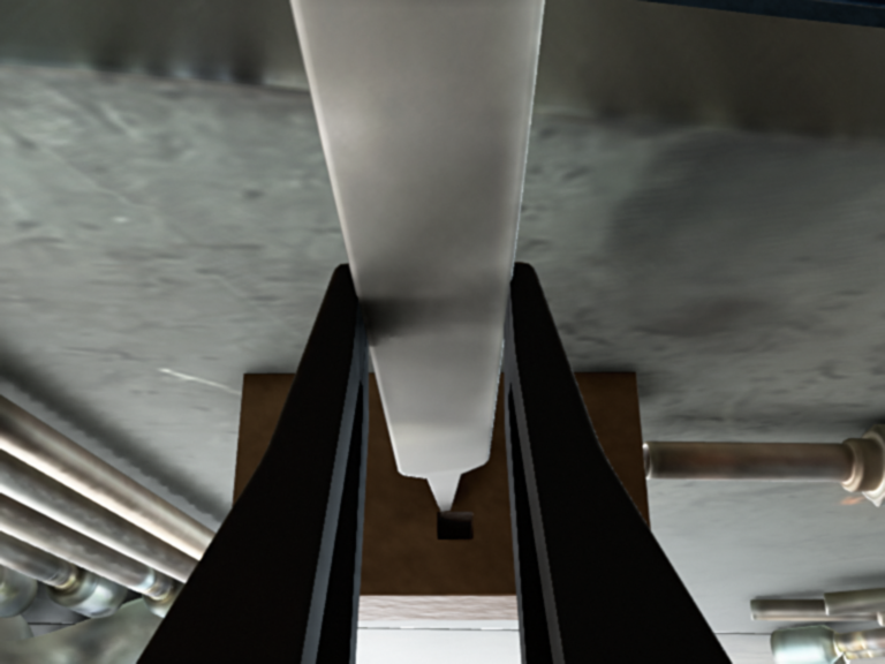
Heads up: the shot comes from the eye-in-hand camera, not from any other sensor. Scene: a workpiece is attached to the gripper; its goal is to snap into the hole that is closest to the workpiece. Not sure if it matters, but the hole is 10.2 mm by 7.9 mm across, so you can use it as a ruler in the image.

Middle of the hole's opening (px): (455, 525)
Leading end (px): (445, 507)
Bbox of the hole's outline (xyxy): [436, 511, 473, 539]
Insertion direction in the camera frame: [0.00, 0.43, 0.90]
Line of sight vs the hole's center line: 15 degrees
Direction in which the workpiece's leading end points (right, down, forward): [0.01, 0.35, 0.94]
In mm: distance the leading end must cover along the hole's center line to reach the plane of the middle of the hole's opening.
Hard to tell from nearly end-on: about 0 to 16 mm. A side view would help.
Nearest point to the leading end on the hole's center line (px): (455, 523)
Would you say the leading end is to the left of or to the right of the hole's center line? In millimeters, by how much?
Left, 2.9 mm
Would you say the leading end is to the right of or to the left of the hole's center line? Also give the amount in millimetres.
Left, 2.9 mm
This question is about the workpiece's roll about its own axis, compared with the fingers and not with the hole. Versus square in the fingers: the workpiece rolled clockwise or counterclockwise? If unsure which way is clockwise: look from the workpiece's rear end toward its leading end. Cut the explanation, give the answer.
Counterclockwise
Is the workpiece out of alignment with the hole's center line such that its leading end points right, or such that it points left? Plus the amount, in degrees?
Right, 1 degree
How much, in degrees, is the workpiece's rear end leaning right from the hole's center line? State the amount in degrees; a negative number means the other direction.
-1
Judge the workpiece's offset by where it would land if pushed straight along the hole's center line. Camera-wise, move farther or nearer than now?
Nearer
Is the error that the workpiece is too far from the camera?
Yes
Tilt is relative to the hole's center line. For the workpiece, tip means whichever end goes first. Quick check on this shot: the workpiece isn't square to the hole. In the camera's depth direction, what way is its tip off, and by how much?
Away from the camera, 5°
